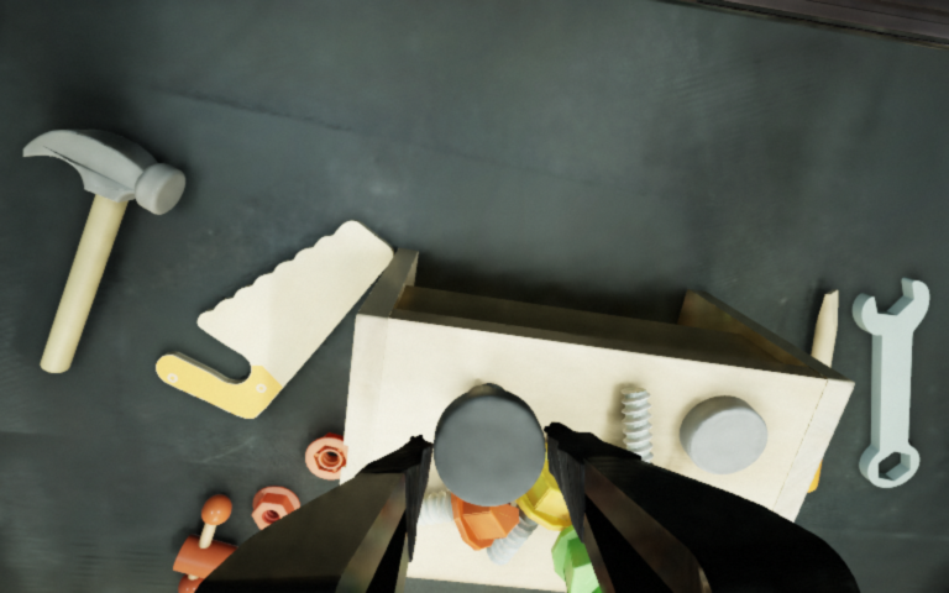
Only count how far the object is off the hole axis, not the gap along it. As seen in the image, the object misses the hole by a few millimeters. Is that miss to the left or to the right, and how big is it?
To the left, 2.8 mm
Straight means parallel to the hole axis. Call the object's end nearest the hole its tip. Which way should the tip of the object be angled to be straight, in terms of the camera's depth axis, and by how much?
Toward the camera, 15°
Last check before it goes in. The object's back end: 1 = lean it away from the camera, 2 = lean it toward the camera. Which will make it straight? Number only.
1
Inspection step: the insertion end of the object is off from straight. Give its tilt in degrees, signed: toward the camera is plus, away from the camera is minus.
-15°
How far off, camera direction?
2.5 mm too close to the camera.
